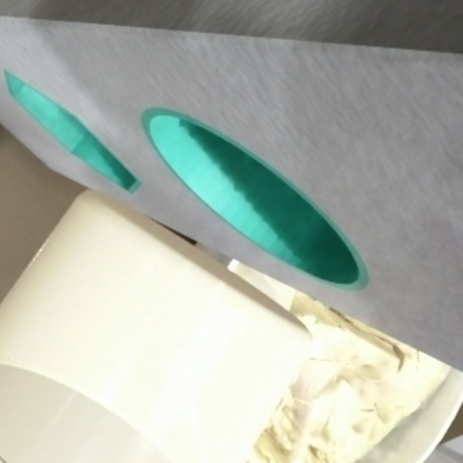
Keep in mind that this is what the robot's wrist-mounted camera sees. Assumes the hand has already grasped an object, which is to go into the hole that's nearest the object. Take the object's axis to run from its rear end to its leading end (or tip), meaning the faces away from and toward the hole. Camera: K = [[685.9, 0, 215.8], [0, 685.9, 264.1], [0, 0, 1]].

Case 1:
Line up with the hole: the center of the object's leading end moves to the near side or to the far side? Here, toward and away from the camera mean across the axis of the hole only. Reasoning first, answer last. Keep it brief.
Leading end at [204, 258], hole at [250, 205]
Gap along the axis ≈ 15.0 mm
Pushed straight in, it lands at [259, 187]
Its miss has a component of 18.8 px to the near side
Scale that way ≈ 1.51 px/mm
Offset = 18.8 / 1.51 = 12.5 mm
=> Far side
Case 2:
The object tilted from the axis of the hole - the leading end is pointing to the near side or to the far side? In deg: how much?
Near side, 11°
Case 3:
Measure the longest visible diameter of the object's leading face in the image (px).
273 px
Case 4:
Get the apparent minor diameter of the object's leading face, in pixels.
14 px
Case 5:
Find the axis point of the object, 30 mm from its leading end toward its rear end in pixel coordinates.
[104, 411]
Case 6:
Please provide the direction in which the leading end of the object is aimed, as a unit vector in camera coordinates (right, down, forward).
[0.55, -0.84, -0.05]
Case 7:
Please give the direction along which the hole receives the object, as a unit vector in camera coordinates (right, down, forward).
[0.61, -0.78, 0.15]
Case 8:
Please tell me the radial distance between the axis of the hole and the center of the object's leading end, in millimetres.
12.5 mm
